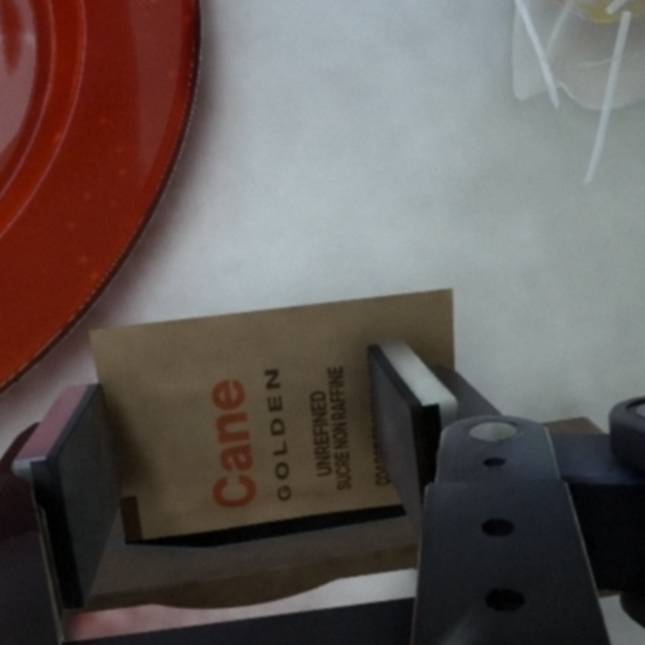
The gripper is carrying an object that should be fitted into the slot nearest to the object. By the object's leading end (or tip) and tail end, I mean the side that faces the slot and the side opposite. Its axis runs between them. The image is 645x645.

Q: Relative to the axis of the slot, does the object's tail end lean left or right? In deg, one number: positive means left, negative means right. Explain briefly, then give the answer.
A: Leading end at [293, 518]
30 mm back along its center line: [278, 373]
If it were straight, that would be at [277, 374]
The difference has a component of 1.2 px right
At about 5.57 px/mm, that's 1.2 / 5.57 = 0.2 mm
Its tail end leans asin(0.2 / 30) = 0° that way
Answer: 0

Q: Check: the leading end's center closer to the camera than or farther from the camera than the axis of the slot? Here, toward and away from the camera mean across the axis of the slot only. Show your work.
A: Leading end at [293, 518], slot at [295, 521]
Gap along the axis ≈ 5.6 mm
Pushed straight in, it lands at [296, 543]
Its miss has a component of 21.6 px closer to the camera
Scale that way ≈ 3.2 px/mm
Offset = 21.6 / 3.2 = 6.8 mm
Answer: closer

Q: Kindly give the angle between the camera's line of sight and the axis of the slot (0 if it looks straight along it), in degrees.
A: 54

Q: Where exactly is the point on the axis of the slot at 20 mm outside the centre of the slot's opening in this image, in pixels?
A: [285, 433]
